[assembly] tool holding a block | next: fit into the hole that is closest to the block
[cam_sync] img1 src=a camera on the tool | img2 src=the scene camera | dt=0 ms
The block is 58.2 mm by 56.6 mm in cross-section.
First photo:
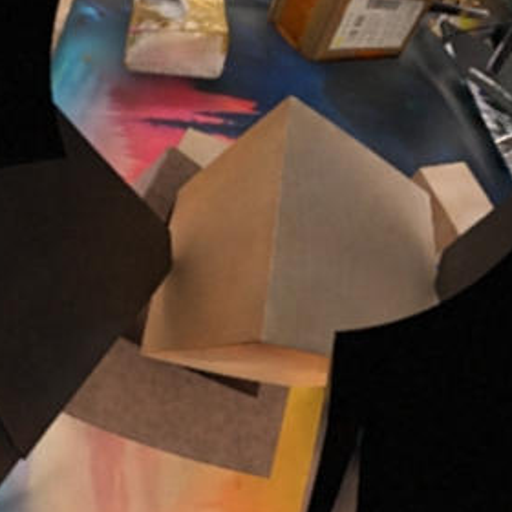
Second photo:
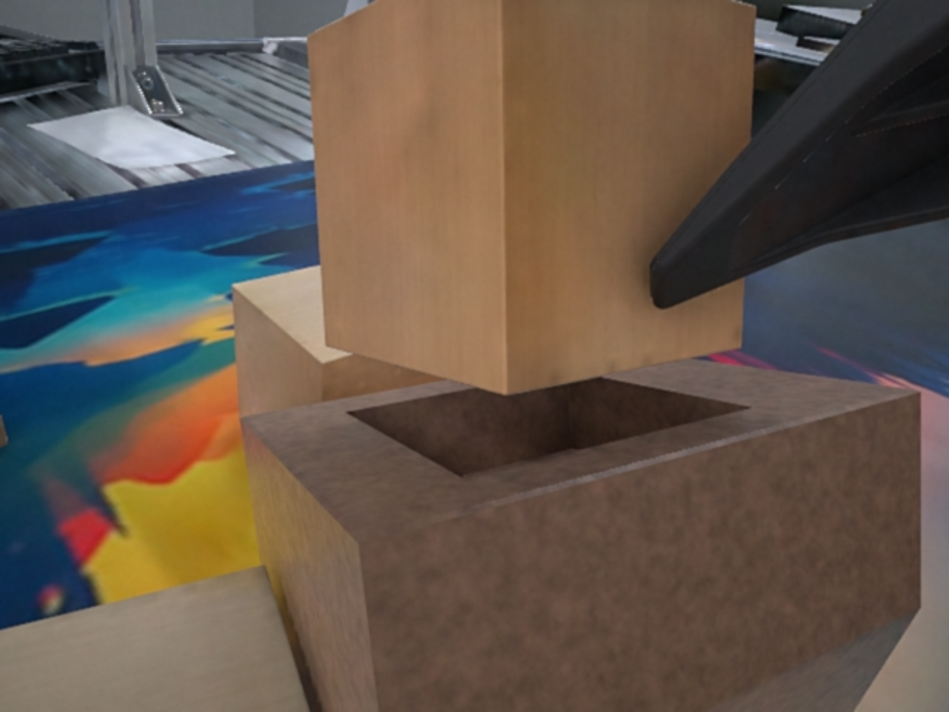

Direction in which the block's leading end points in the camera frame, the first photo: [-0.60, 0.34, 0.72]
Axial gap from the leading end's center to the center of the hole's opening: 0.012 m
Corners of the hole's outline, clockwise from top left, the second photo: (344,412), (567,370), (753,407), (463,478)
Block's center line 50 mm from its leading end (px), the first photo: (345,255)
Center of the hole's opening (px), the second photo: (529,410)
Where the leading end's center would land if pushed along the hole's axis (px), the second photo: (529,409)
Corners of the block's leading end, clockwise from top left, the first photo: (178,189), (305,247), (292,387), (139,354)
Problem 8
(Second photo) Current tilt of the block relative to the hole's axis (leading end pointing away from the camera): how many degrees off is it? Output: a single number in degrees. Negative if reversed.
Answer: 1
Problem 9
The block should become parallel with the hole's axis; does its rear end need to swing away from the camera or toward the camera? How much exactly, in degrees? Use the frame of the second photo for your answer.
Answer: Away, 1°
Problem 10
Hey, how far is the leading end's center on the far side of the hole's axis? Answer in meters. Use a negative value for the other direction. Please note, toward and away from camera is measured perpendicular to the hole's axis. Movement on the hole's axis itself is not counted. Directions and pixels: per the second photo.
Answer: 0.000
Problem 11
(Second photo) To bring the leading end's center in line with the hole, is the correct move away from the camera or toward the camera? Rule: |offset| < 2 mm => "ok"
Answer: ok
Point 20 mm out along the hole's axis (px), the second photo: (521,308)
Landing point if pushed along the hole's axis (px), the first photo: (215,299)
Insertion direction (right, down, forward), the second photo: [0.09, 0.98, 0.15]
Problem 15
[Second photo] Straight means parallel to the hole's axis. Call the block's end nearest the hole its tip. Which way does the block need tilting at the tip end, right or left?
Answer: Right
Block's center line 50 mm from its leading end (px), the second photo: (521,76)
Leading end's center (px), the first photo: (236,293)
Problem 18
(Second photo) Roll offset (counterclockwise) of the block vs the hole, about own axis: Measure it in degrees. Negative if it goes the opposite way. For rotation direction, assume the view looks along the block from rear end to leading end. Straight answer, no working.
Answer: 10
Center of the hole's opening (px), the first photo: (215,299)
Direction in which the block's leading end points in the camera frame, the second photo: [0.02, 0.98, 0.18]
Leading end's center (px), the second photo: (523,347)
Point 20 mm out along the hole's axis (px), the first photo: (249,288)
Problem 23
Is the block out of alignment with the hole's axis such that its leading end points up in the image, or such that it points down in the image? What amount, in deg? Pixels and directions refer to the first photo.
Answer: 0°
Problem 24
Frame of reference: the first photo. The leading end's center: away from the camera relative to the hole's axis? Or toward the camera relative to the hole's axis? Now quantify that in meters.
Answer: 0.000 m
